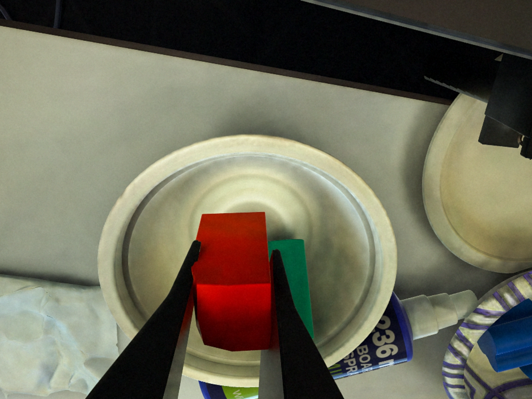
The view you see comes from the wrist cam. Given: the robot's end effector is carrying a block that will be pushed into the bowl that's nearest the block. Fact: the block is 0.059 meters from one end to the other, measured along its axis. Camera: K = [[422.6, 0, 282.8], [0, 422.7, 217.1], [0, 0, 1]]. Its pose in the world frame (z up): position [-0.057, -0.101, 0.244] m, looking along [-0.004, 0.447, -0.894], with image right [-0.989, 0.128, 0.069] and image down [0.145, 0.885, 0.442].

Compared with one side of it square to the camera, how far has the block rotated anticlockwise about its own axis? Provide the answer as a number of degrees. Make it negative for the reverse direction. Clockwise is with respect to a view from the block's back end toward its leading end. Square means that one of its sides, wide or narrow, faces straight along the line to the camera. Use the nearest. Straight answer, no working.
6
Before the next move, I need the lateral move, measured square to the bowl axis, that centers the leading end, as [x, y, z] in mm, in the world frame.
[-2.6, 30.1, 0.0]
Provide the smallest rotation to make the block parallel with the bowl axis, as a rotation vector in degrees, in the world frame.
[-1, 0, 0]
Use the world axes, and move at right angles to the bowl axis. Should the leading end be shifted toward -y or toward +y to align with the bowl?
+y
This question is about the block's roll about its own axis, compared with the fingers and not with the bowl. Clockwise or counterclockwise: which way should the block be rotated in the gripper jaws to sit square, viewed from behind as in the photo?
Clockwise
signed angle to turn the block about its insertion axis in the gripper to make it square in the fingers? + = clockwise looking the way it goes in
+10°
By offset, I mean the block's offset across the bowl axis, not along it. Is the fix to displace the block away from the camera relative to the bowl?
Yes
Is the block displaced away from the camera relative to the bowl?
No
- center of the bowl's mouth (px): (250, 280)
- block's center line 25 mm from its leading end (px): (233, 268)
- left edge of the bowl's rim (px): (114, 278)
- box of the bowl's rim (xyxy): [115, 153, 381, 375]
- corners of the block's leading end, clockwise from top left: (201, 213), (265, 211), (266, 265), (206, 267)
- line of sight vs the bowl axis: 35°
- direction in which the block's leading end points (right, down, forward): [-0.07, -0.43, 0.90]
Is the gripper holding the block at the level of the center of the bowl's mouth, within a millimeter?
no
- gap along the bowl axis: 8.9 mm
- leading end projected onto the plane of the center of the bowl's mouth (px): (235, 231)
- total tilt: 1°
